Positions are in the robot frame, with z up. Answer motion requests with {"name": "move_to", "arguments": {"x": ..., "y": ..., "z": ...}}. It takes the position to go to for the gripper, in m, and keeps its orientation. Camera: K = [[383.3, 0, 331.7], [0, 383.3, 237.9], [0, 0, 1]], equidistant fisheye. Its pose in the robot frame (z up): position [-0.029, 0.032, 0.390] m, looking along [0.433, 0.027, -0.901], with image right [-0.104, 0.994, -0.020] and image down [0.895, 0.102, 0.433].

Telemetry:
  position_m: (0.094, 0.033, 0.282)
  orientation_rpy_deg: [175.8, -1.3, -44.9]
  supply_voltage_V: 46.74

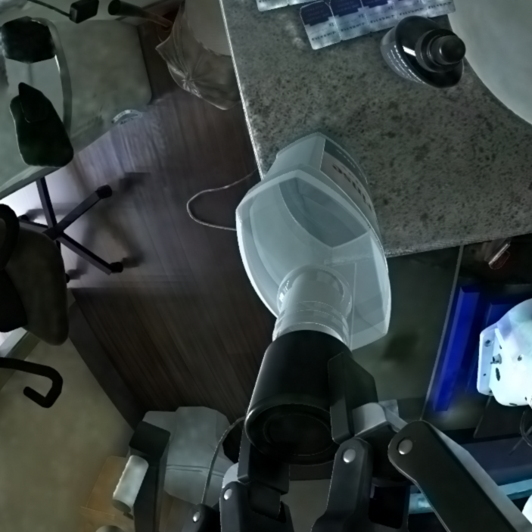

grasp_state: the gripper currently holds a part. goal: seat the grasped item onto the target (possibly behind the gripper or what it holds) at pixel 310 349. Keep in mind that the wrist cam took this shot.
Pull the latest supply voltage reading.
46.74 V

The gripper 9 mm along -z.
{"name": "move_to", "arguments": {"x": 0.094, "y": 0.033, "z": 0.273}}
